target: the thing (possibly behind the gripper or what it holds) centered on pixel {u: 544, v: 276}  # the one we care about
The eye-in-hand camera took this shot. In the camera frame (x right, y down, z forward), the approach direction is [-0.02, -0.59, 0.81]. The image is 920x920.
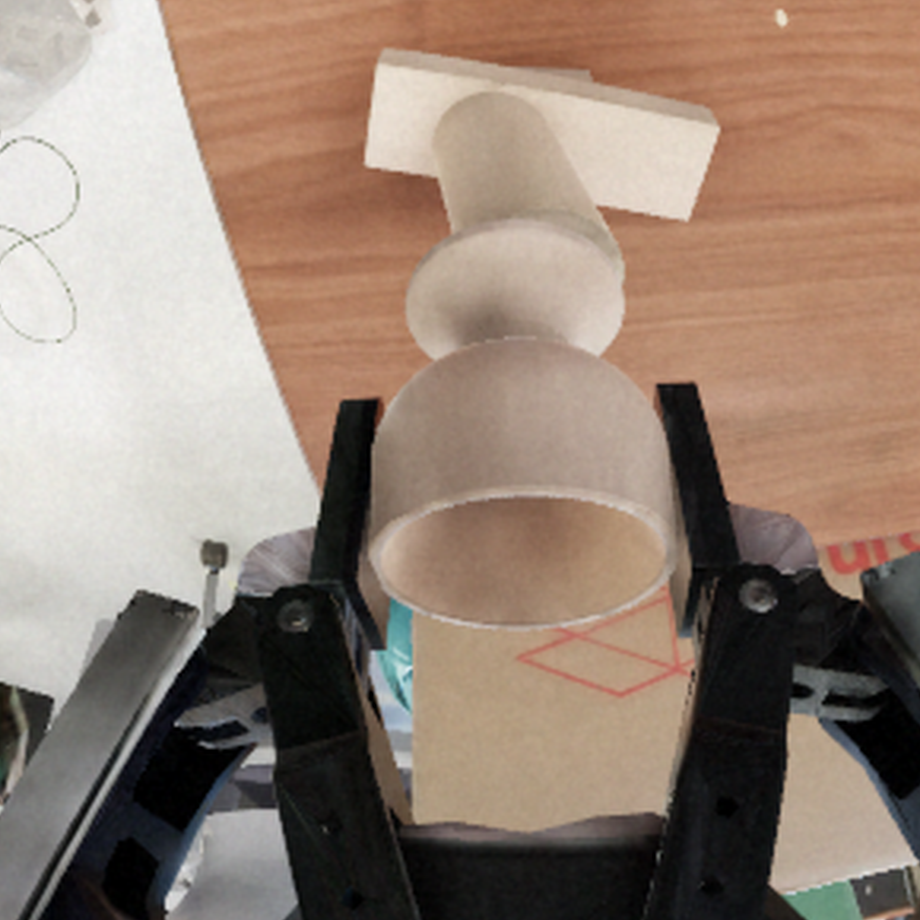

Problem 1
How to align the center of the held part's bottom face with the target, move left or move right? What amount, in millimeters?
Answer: right, 6.1 mm
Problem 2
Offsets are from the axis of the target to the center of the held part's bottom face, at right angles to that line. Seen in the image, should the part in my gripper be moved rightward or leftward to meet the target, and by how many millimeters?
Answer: Rightward, 6.1 mm
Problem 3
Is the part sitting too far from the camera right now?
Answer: Yes
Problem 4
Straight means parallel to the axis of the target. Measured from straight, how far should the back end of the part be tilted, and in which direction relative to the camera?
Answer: 9°, toward the camera
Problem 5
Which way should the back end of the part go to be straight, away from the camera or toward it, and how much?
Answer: Toward the camera, 9 degrees.
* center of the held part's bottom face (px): [514, 299]
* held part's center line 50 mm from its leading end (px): [521, 527]
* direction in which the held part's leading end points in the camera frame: [-0.03, -0.71, 0.70]
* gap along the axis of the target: 5.1 mm
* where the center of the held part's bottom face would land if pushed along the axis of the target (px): [514, 284]
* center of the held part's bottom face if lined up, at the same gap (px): [545, 291]
